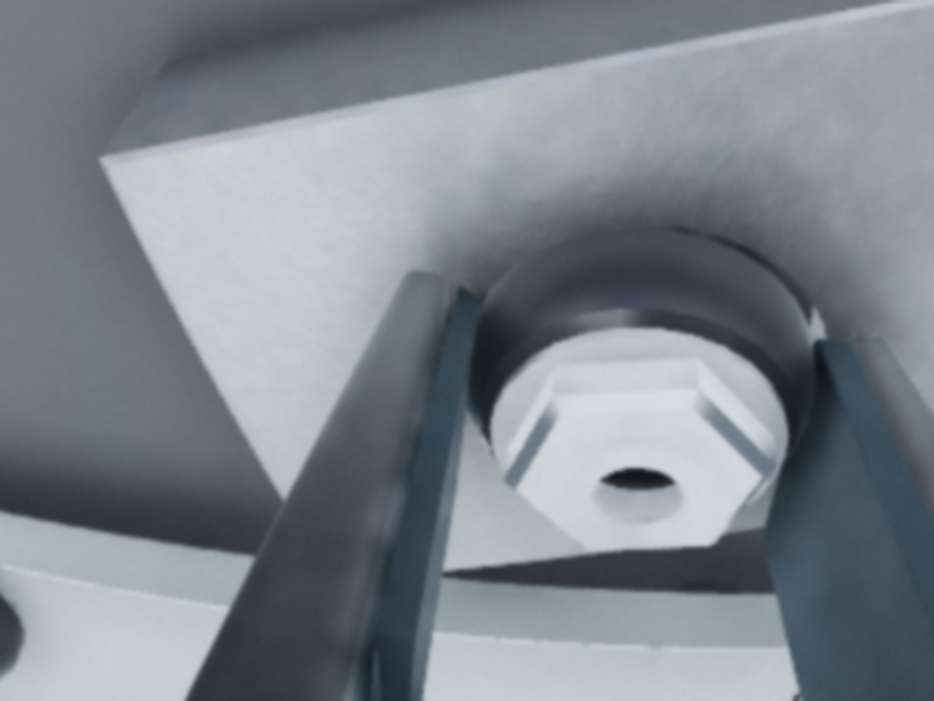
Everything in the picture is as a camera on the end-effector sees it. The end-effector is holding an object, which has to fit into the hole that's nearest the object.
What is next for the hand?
Tilt the object's rear end 2° right, pivoting on its leading end. Move the object 4.8 mm to the far side. Then guide it straight in.
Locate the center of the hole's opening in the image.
(647, 373)
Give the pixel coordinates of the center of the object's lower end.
(641, 364)
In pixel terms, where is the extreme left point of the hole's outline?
(466, 376)
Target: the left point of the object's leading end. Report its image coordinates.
(471, 362)
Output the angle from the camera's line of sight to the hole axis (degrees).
43°
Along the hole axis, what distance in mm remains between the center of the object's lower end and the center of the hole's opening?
4.0 mm
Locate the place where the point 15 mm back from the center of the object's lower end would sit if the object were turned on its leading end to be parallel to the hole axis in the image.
(645, 493)
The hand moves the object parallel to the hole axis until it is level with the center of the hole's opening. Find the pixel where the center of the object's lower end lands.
(640, 334)
